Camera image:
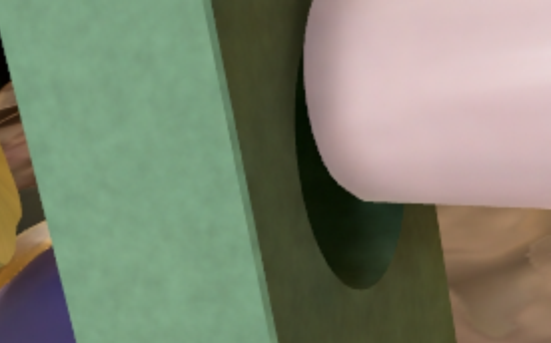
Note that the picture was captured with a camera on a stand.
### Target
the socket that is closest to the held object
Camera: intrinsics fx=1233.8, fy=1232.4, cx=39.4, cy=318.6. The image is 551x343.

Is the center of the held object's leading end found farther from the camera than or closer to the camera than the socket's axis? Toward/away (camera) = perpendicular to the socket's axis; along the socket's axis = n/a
closer

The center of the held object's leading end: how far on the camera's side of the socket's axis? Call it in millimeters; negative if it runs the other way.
1.2

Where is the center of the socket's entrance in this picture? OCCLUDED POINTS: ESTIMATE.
(355, 145)

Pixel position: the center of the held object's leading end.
(348, 84)

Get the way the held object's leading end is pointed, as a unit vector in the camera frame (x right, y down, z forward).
[-0.81, 0.02, 0.59]

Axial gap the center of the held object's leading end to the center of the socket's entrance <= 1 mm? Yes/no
yes

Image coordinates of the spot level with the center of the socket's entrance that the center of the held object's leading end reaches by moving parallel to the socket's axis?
(346, 84)

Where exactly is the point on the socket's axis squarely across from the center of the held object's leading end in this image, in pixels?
(357, 145)

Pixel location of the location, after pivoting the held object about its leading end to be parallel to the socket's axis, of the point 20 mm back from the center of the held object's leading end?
(509, 60)

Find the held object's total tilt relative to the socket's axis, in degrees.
1 degree
